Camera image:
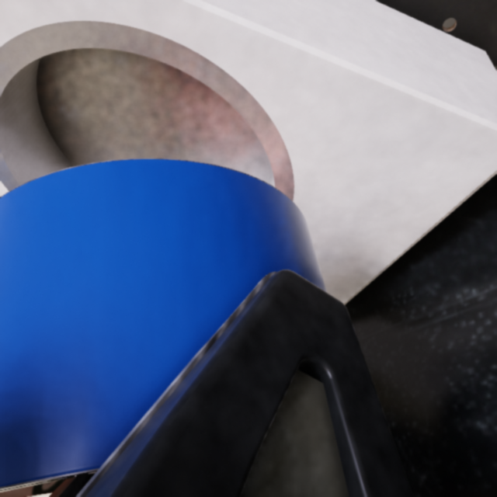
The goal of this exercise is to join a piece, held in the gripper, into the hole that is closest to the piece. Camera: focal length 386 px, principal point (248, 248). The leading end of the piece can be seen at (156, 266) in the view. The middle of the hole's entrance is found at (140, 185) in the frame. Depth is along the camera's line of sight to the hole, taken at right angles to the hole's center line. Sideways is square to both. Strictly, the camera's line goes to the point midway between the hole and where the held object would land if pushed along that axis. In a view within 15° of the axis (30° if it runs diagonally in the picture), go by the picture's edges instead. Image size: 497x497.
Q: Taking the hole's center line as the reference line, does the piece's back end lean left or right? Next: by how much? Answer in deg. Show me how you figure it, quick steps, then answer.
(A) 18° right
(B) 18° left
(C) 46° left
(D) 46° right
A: Leading end at (156, 266)
30 mm back along its center line: (162, 380)
If it were straight, that would be at (121, 376)
The difference has a component of 40.6 px right
At about 4.44 px/mm, that's 40.6 / 4.44 = 9.1 mm
Its back end leans asin(9.1 / 30) = 18° that way, so its leading end points left
Answer: A
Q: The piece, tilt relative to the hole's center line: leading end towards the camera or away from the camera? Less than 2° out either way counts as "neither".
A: neither
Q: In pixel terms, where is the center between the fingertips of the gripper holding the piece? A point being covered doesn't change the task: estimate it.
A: (292, 300)
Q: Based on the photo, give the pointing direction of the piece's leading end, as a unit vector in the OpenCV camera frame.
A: [-0.16, -0.86, 0.49]
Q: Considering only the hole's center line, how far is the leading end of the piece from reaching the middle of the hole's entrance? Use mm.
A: 29.2 mm
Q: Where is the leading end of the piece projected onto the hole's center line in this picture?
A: (110, 259)
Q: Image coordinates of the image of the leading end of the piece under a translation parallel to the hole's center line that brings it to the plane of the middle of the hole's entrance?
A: (180, 191)
